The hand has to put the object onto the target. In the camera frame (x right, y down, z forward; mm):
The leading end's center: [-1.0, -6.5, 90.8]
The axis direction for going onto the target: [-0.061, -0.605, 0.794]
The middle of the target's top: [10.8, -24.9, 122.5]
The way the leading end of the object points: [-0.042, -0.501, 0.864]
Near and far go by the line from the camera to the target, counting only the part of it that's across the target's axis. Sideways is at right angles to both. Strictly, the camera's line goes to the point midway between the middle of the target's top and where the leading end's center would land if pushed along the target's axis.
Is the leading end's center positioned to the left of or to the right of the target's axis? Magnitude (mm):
13 mm left

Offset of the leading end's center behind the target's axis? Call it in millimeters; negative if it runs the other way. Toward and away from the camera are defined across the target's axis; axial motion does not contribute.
-7

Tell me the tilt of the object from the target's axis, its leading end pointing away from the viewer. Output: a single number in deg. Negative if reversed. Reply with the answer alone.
7
